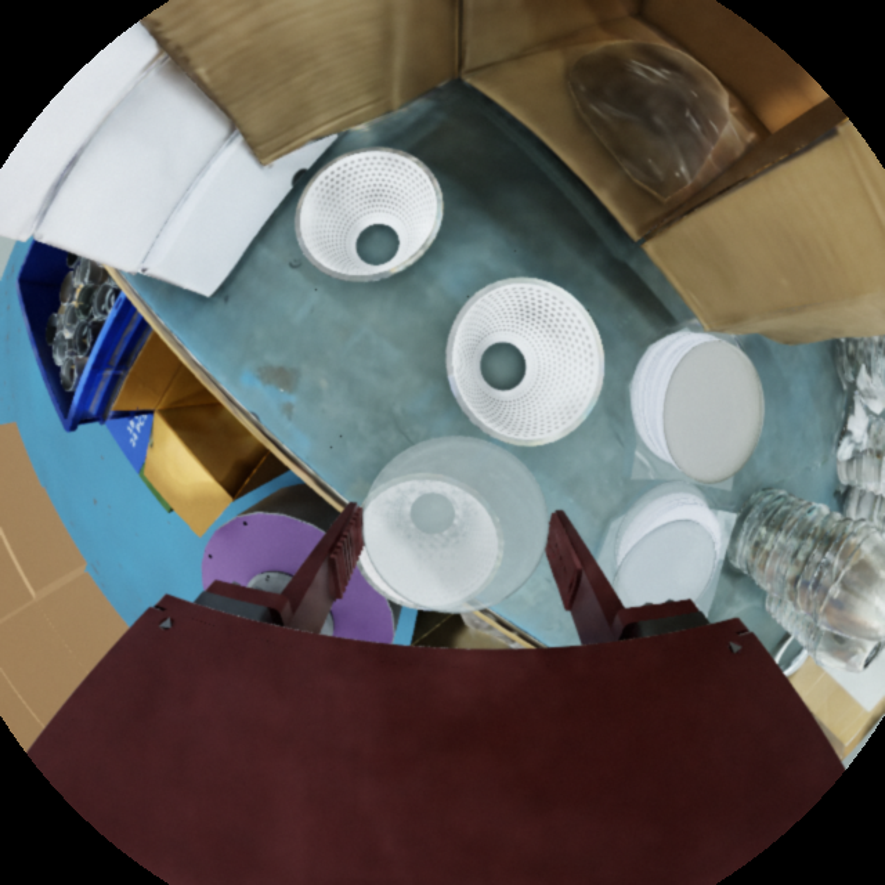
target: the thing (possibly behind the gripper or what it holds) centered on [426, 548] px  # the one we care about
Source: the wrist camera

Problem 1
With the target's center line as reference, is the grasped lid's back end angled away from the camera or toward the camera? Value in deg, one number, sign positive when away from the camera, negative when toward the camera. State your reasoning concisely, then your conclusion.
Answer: If it were straight, the grasped lid would be seen about 23° from end-on
It's seen about 17° from end-on
Its back end leans 23 - 17 = 6° toward the camera, so its leading end points away from the camera
=> -6

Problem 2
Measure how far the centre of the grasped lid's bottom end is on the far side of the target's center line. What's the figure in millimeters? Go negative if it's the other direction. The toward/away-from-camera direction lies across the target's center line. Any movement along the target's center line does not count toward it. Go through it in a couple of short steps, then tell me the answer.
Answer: Leading end at (455, 529), target at (426, 548)
Gap along the axis ≈ 10.8 mm
Pushed straight on, it lands at (455, 521)
Its miss has a component of 30.2 px toward the camera
Scale that way ≈ 1.85 px/mm
Offset = 30.2 / 1.85 = 16.3 mm
=> -16.3

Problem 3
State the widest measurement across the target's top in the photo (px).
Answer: 154 px

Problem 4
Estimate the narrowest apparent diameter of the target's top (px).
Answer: 136 px

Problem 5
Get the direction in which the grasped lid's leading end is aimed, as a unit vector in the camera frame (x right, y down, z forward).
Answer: [0.04, -0.06, 1.00]

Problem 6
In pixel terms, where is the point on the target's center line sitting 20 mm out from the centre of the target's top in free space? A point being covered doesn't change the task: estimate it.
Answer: (422, 567)

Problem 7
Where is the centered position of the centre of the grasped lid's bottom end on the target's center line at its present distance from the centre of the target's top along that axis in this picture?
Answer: (424, 558)
